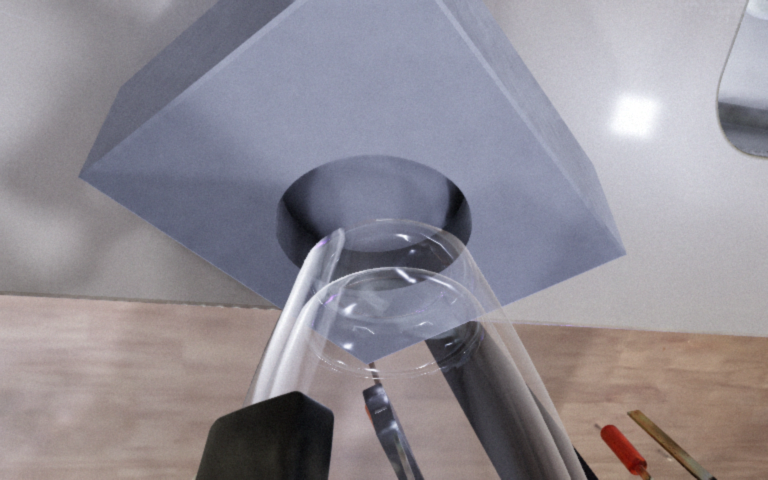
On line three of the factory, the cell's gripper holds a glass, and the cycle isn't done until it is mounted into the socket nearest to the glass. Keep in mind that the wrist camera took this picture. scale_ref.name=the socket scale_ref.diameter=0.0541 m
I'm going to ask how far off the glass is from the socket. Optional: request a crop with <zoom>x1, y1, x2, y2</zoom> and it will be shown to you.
<zoom>160, 20, 620, 480</zoom>
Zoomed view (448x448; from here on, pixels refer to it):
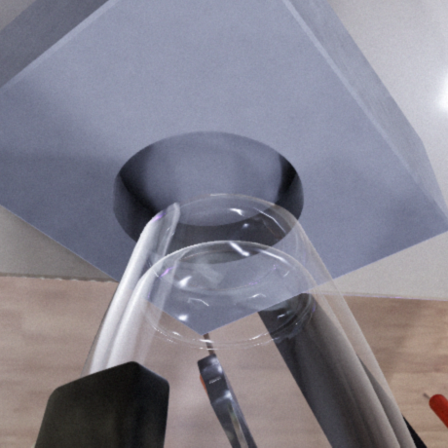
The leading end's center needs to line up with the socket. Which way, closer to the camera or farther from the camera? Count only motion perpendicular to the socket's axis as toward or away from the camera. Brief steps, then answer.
Leading end at (219, 250), socket at (207, 205)
Gap along the axis ≈ 12.9 mm
Pushed straight in, it lands at (219, 215)
Its miss has a component of 10.4 px farther from the camera
Scale that way ≈ 2.37 px/mm
Offset = 10.4 / 2.37 = 4.4 mm
Answer: closer
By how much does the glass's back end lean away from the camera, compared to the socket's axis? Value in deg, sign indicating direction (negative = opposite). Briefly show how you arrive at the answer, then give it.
Leading end at (219, 250)
50 mm back along its center line: (232, 424)
If it were straight, that would be at (224, 429)
The difference has a component of 4.7 px closer to the camera
At about 1.9 px/mm, that's 4.7 / 1.9 = 2.5 mm
Its back end leans asin(2.5 / 50) = 3° that way, so its leading end points farther from the camera
Answer: -3
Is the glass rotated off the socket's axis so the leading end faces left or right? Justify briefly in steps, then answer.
Leading end at (219, 250)
50 mm back along its center line: (232, 424)
If it were straight, that would be at (224, 429)
The difference has a component of 8.2 px right
At about 4.62 px/mm, that's 8.2 / 4.62 = 1.8 mm
Its back end leans asin(1.8 / 50) = 2° that way, so its leading end points left
Answer: left
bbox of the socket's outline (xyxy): [111, 132, 303, 263]
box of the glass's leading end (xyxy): [137, 189, 301, 301]
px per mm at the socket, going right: 3.5
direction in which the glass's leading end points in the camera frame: [-0.05, -0.70, 0.71]
